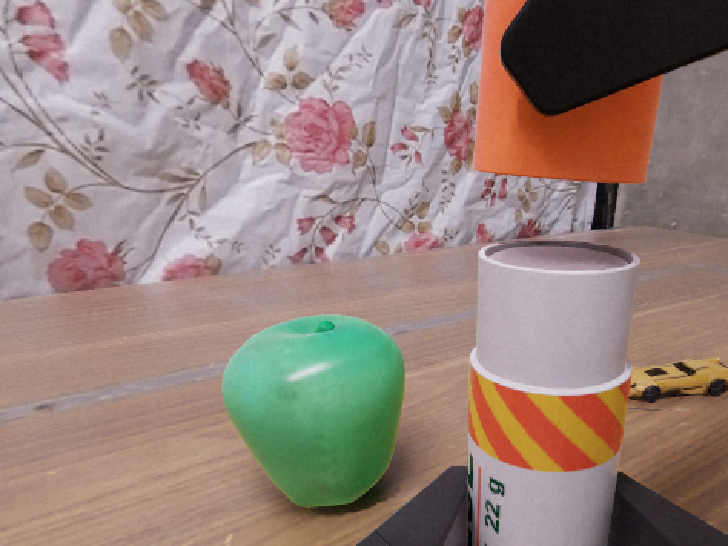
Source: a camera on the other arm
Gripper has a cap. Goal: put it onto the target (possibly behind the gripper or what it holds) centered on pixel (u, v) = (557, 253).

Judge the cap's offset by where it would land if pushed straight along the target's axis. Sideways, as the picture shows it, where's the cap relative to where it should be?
Too far left

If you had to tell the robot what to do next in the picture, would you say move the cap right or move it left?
I'd say move it right.

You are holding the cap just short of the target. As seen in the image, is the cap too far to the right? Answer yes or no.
No

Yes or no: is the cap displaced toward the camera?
No

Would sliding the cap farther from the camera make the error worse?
Yes

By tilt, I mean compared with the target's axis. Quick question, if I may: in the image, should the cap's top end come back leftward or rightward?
It should come back 3° leftward.

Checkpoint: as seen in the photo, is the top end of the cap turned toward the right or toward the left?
right

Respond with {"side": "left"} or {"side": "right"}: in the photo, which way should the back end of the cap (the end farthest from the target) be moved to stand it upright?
{"side": "left"}
